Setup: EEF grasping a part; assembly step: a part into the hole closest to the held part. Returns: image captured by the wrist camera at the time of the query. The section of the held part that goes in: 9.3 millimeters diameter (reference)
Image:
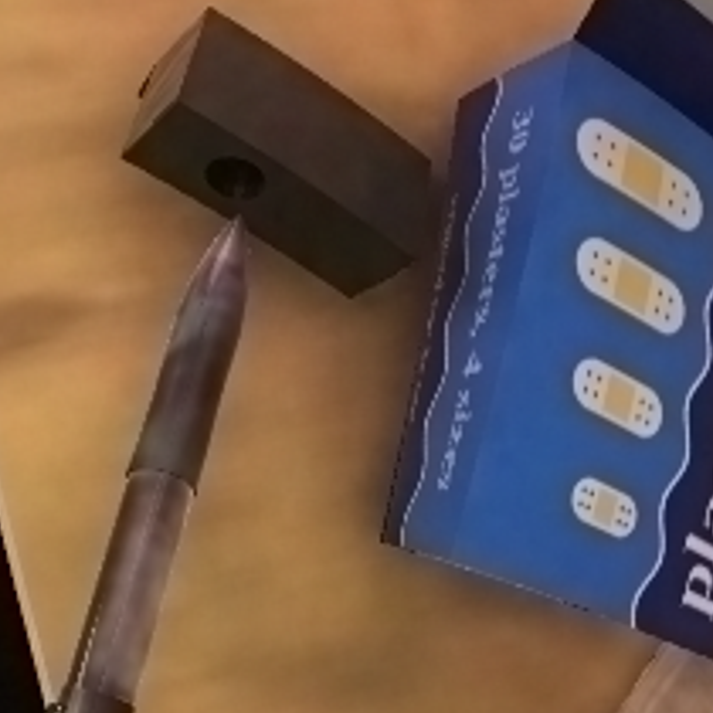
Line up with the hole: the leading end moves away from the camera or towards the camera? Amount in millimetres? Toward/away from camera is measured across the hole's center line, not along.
Towards, 0.2 mm
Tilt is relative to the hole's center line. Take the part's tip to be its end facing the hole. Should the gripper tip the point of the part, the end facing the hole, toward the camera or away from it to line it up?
Away from it
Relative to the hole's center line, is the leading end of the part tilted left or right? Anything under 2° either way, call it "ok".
ok
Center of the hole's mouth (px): [235, 178]
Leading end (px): [239, 217]
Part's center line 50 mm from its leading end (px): [161, 481]
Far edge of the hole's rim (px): [230, 198]
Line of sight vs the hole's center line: 44°
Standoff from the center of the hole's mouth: 8.7 mm
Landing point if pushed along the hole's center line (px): [248, 183]
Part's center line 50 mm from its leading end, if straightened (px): [173, 473]
